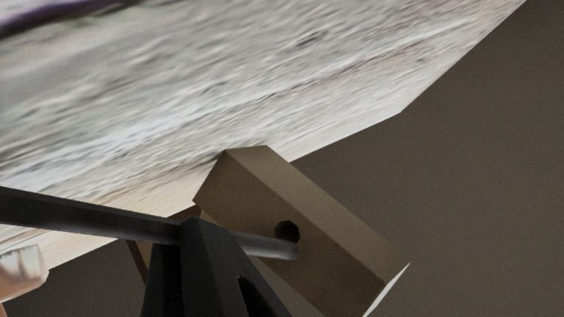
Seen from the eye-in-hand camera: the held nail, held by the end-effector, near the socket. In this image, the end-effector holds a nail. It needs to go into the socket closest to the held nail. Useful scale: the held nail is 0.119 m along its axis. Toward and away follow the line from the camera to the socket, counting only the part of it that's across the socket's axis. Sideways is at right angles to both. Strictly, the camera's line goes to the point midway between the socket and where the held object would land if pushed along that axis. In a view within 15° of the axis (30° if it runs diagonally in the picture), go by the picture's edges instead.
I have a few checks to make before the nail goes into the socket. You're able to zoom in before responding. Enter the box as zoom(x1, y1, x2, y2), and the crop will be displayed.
zoom(230, 167, 380, 317)
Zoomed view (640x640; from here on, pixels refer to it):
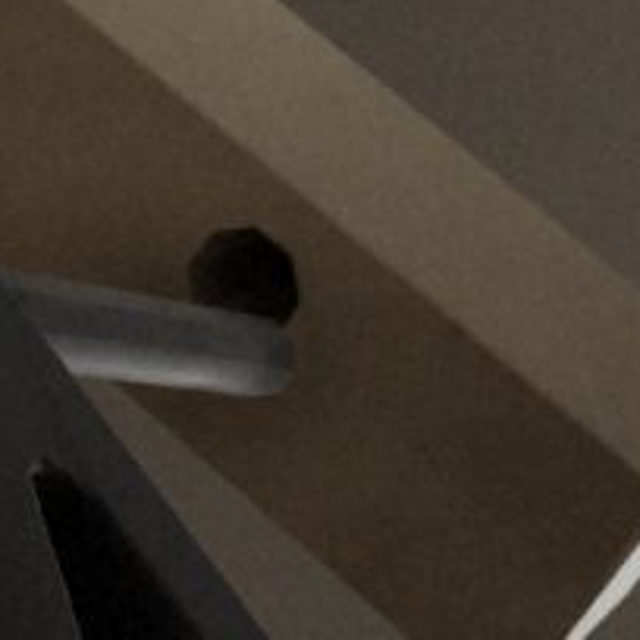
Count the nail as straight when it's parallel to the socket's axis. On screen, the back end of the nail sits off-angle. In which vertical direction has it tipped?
Up
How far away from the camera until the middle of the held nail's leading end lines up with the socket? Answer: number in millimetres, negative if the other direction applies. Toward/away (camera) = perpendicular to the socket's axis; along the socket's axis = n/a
4.6
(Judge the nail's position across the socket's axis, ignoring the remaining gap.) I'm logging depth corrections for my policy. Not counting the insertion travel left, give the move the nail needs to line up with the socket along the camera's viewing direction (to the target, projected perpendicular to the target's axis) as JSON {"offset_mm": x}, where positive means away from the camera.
{"offset_mm": 4.6}
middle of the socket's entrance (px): (242, 286)
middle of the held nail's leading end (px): (263, 358)
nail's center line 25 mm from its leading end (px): (95, 331)
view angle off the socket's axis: 25°
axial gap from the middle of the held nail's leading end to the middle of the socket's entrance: 11.6 mm
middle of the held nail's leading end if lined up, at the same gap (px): (175, 315)
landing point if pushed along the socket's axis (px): (326, 326)
